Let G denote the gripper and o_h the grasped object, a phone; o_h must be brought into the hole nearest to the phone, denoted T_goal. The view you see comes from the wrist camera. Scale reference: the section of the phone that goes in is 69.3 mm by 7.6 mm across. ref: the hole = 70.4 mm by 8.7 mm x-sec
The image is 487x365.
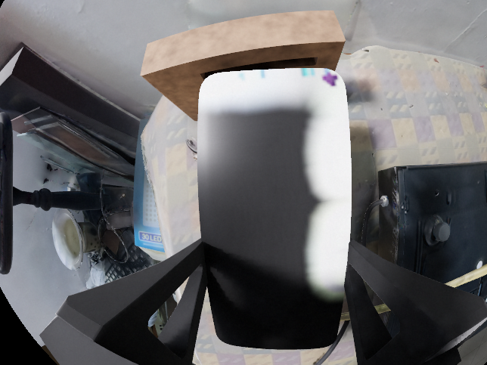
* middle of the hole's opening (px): (258, 67)
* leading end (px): (271, 71)
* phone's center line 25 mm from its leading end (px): (272, 121)
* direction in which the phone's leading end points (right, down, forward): [-0.02, -1.00, 0.06]
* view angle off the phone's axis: 66°
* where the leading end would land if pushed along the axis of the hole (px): (267, 46)
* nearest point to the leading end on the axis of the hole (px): (260, 90)

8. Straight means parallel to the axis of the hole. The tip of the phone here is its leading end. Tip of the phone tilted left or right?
Right

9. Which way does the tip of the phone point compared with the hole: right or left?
Right

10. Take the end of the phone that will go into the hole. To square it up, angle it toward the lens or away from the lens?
Away from the lens

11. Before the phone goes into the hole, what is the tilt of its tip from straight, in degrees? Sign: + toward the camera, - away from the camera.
+9°

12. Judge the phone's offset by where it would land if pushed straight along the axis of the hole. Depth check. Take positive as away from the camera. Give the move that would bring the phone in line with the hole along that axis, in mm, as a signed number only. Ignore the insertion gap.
+18.0
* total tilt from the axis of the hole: 11°
